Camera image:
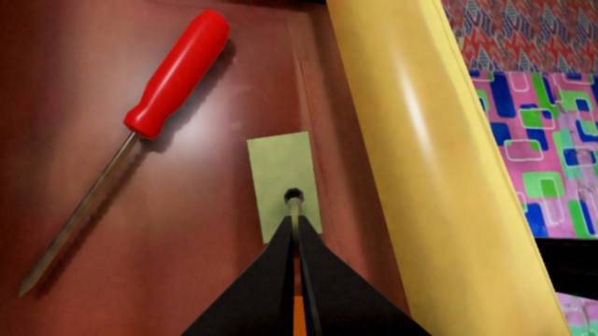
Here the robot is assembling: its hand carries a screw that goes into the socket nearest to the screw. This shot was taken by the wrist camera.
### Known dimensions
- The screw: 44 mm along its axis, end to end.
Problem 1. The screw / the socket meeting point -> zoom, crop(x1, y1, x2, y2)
crop(240, 160, 340, 260)
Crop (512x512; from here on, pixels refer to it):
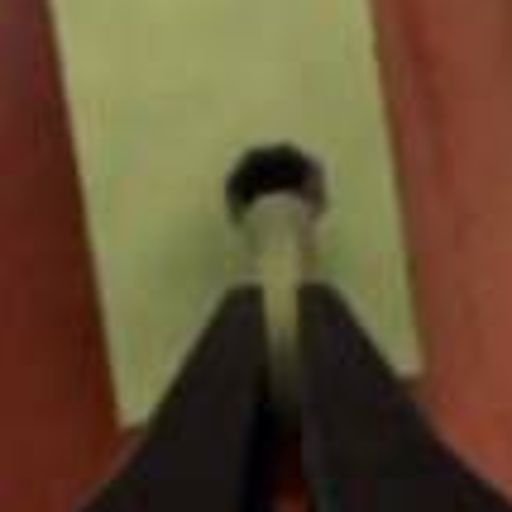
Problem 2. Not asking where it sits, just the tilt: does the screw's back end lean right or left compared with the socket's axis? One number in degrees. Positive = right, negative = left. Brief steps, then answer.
Leading end at (279,223)
30 mm back along its center line: (282,352)
If it were straight, that would be at (311,300)
The difference has a component of 27.9 px left
At about 11.98 px/mm, that's 27.9 / 11.98 = 2.3 mm
Its back end leans asin(2.3 / 30) = 4° that way, so its leading end points right
=> -4
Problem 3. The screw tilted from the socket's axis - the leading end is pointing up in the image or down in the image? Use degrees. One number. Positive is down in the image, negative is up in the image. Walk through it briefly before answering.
Leading end at (279,223)
30 mm back along its center line: (282,352)
If it were straight, that would be at (311,300)
The difference has a component of 52.8 px down in the image
At about 11.67 px/mm, that's 52.8 / 11.67 = 4.5 mm
Its back end leans asin(4.5 / 30) = 9° that way, so its leading end points up in the image
=> -9
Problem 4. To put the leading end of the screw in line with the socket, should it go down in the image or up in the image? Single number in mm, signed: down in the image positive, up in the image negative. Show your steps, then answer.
Leading end at (279,223), socket at (276,193)
Gap along the axis ≈ 0.7 mm
Pushed straight in, it lands at (278,221)
Its miss has a component of 27.8 px down in the image
Scale that way ≈ 9.3 px/mm
Offset = 27.8 / 9.3 = 3.0 mm
=> -3.0
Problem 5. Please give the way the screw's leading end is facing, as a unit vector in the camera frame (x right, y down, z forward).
[-0.03, -0.23, 0.97]
